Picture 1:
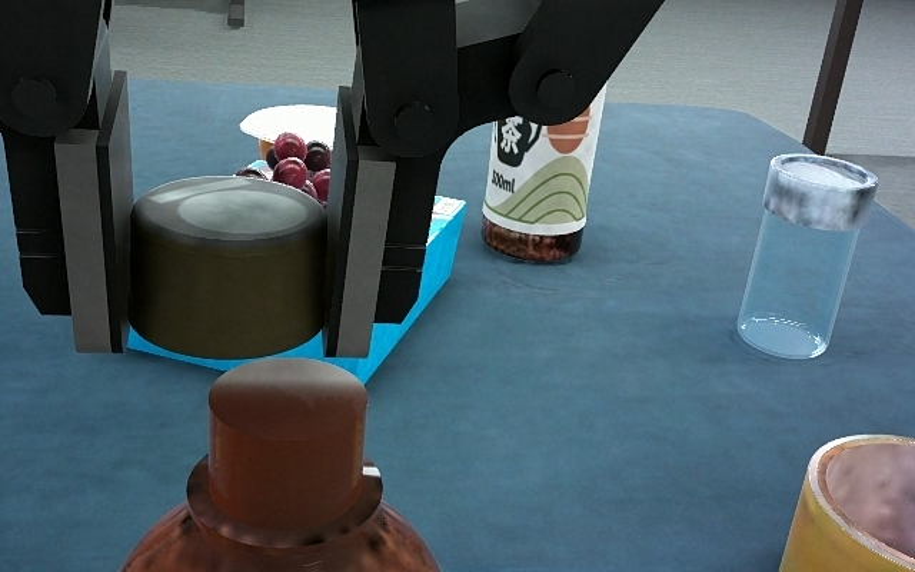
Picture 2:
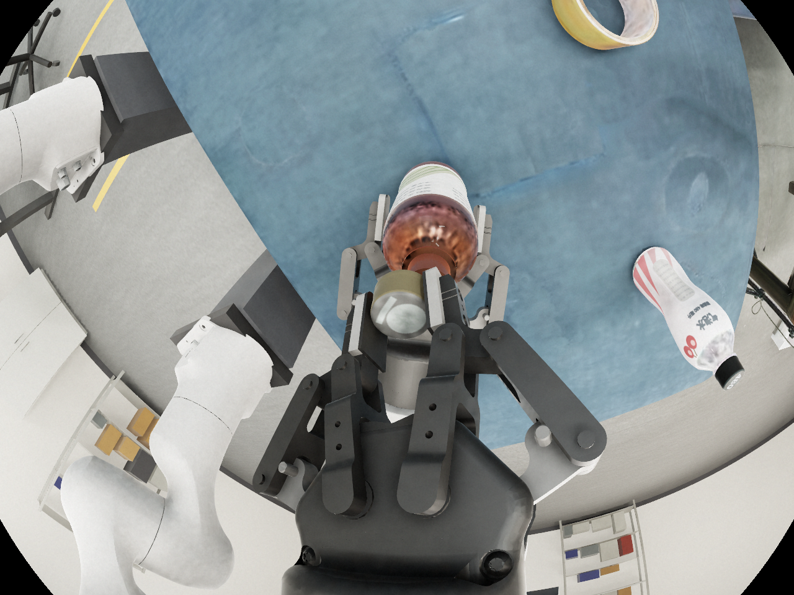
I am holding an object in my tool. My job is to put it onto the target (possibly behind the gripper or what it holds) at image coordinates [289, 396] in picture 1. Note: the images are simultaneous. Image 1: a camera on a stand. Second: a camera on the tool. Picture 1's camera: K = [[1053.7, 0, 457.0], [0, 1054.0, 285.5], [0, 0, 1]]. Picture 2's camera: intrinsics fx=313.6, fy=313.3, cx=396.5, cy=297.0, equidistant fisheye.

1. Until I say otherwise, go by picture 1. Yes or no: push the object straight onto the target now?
No. Move the object 9.6 mm to the right and 7.1 mm nearer to the camera. Then slide it straight on.
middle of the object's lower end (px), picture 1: [228, 312]
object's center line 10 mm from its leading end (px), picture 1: [230, 255]
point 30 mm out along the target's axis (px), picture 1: [294, 221]
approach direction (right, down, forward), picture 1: [-0.09, 0.90, 0.43]
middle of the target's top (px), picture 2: [428, 288]
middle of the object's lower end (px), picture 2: [404, 295]
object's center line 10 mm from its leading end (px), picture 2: [402, 307]
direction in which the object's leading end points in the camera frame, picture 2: [0.10, -0.58, 0.81]
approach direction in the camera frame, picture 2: [0.12, -0.59, 0.80]
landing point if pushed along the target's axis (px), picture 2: [406, 283]
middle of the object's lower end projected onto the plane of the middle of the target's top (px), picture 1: [228, 373]
